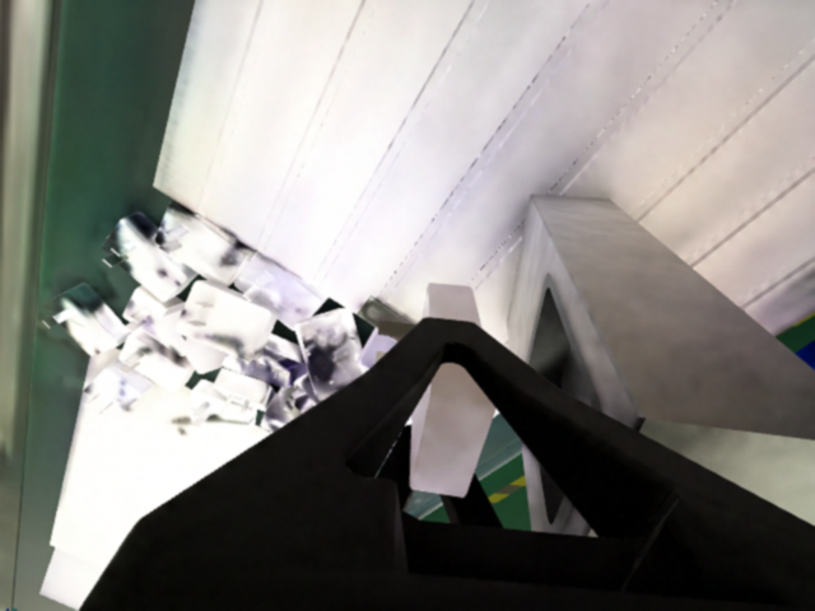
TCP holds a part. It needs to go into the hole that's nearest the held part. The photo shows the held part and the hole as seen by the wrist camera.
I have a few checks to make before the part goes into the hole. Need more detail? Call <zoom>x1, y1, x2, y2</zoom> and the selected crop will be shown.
<zoom>290, 181, 720, 611</zoom>
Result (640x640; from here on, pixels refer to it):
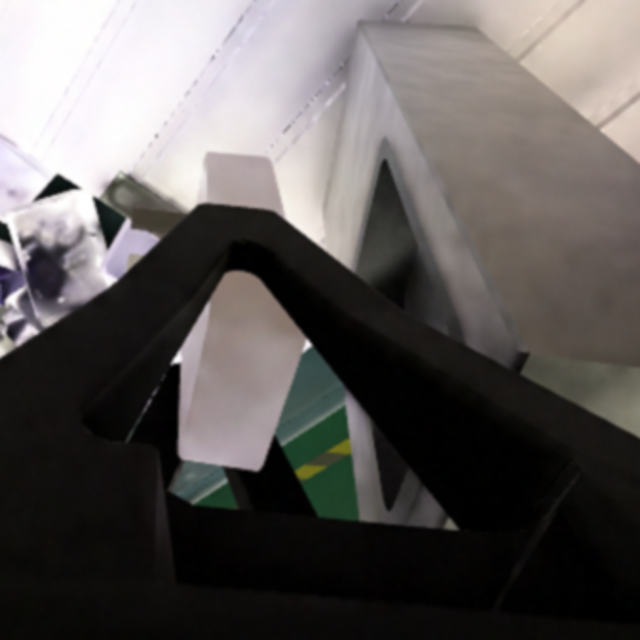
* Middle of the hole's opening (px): (385, 312)
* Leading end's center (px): (265, 295)
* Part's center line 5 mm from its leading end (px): (240, 292)
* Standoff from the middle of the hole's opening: 23 mm
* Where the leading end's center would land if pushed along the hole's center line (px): (385, 310)
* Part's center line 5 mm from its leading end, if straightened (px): (240, 292)
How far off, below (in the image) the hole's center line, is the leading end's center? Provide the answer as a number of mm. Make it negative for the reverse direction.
-1
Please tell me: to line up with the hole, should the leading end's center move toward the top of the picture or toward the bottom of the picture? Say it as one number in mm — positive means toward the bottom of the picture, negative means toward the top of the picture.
+1
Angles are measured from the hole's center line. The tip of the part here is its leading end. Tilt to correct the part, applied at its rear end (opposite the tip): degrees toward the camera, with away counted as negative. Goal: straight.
-10°
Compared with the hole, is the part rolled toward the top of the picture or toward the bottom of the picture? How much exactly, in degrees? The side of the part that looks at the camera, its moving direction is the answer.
Up, 1°
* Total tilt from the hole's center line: 10°
